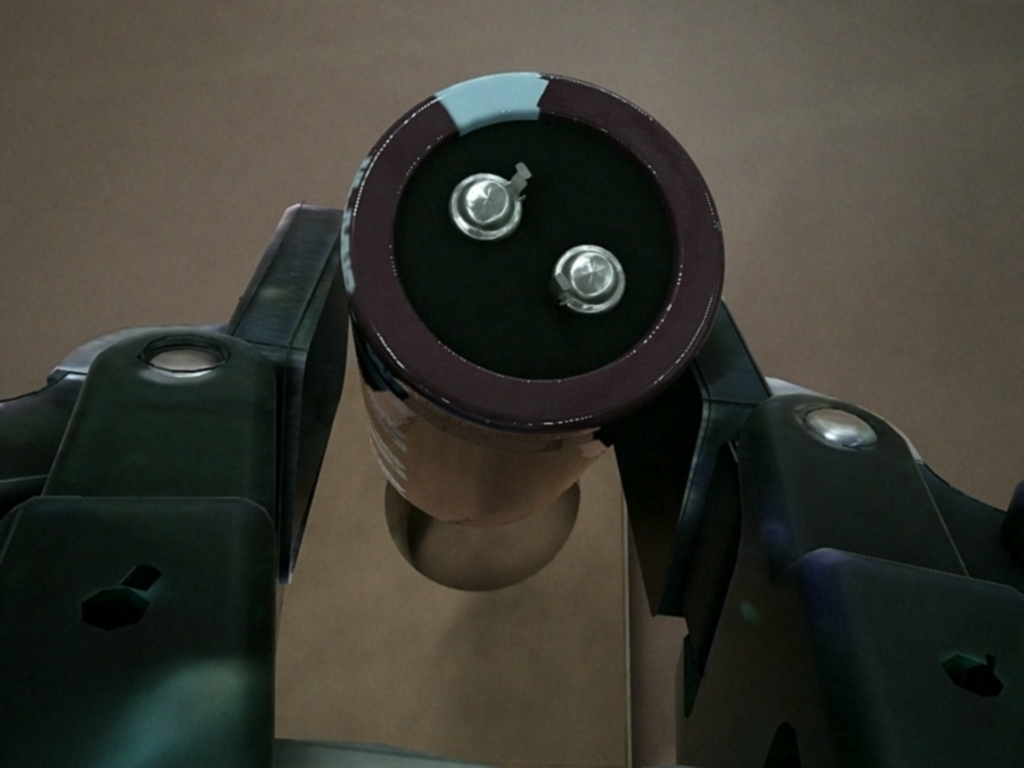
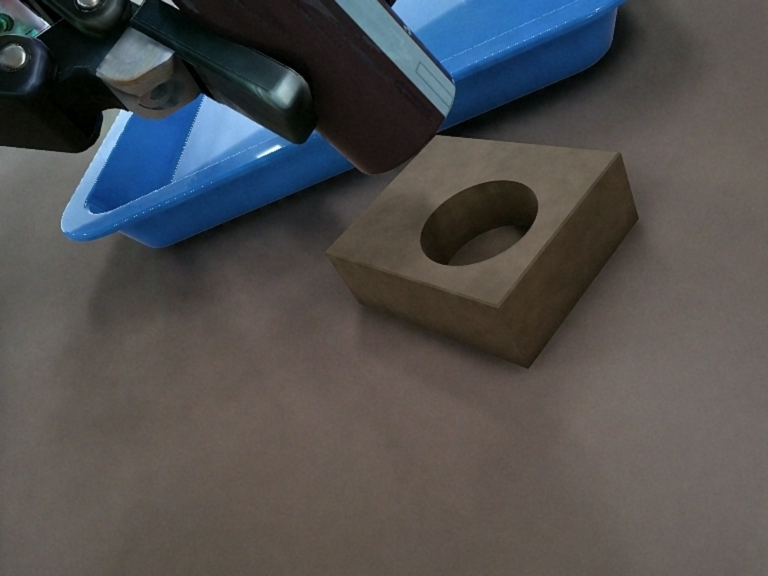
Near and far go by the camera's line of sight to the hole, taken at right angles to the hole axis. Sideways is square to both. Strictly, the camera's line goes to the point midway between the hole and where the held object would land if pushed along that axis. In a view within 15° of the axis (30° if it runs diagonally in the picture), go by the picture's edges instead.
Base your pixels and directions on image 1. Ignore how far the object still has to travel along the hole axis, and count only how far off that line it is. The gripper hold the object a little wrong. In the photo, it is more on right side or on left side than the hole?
Right side
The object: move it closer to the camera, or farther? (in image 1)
Farther
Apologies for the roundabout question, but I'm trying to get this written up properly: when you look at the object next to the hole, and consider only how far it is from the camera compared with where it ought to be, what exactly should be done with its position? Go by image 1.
Move it farther from the camera
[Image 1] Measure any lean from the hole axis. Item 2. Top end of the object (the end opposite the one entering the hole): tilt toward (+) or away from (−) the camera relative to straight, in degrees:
15°
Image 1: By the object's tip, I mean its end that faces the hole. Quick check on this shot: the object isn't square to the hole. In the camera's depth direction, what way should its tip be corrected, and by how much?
Toward the camera, 15°
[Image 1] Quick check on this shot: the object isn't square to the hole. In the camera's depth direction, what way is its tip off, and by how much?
Away from the camera, 15°
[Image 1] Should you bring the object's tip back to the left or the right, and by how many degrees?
The right, 8°
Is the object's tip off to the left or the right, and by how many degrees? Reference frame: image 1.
The left, 8°
